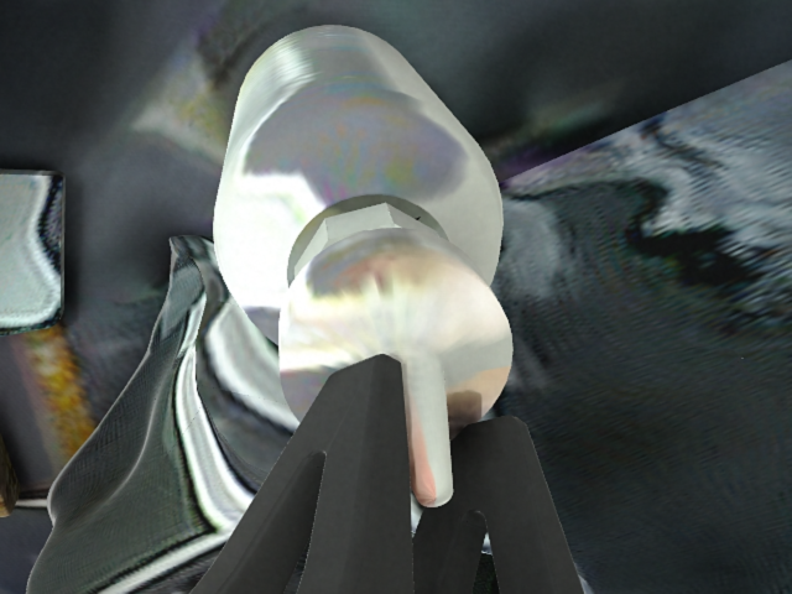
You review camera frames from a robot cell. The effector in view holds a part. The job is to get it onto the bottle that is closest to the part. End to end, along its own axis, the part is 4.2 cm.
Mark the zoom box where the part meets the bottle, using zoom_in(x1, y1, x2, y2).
zoom_in(250, 100, 670, 520)
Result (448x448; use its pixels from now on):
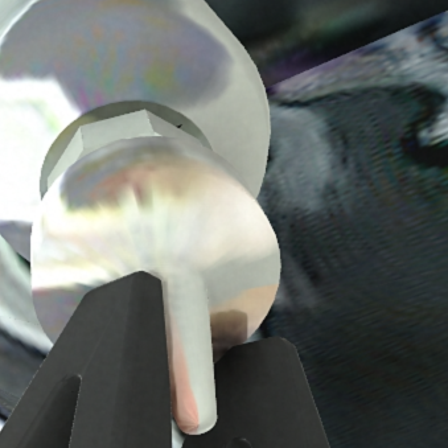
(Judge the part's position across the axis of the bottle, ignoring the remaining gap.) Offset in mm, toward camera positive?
2.8 mm
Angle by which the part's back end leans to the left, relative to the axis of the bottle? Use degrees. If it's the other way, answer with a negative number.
-1
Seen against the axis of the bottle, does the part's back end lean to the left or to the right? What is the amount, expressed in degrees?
1 degree right
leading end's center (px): (146, 239)
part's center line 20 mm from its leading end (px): (167, 313)
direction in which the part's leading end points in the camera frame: [-0.16, -0.48, 0.87]
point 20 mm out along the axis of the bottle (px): (153, 274)
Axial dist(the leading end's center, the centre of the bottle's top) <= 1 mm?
no
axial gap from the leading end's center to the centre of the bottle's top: 14.1 mm
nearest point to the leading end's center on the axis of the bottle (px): (147, 254)
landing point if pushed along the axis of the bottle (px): (135, 199)
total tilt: 1 degree
